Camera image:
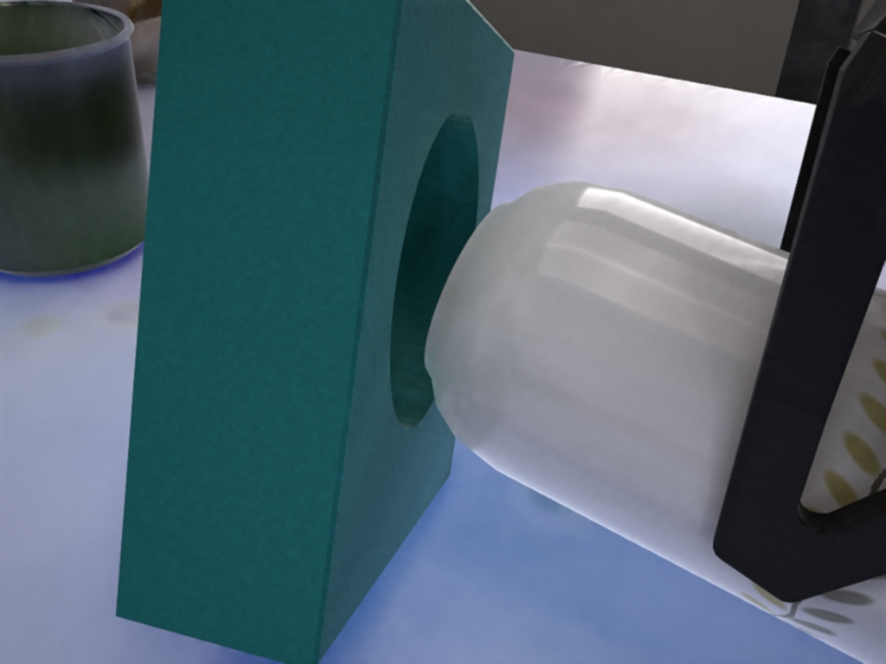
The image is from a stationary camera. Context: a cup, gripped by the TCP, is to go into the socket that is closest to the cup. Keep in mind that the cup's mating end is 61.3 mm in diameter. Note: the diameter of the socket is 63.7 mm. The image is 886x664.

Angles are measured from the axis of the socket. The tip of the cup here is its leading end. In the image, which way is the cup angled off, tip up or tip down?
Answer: Tip up

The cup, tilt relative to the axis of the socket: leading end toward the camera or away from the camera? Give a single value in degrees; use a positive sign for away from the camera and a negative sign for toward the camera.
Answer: 4

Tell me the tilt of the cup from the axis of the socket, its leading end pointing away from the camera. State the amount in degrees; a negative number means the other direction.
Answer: 4

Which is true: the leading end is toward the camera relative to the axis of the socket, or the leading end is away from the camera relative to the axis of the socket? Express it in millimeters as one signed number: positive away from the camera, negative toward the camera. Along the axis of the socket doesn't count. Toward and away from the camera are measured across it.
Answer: 6.2

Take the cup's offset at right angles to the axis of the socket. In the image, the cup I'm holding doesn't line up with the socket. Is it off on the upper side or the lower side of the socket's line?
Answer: lower

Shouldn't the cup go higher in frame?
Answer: Yes
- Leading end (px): [469, 289]
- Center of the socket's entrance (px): [440, 272]
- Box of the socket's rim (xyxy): [389, 110, 478, 428]
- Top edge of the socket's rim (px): [467, 113]
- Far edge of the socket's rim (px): [468, 278]
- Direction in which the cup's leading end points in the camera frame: [-0.88, -0.42, 0.25]
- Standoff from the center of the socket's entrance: 5.4 mm
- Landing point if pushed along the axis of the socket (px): [444, 285]
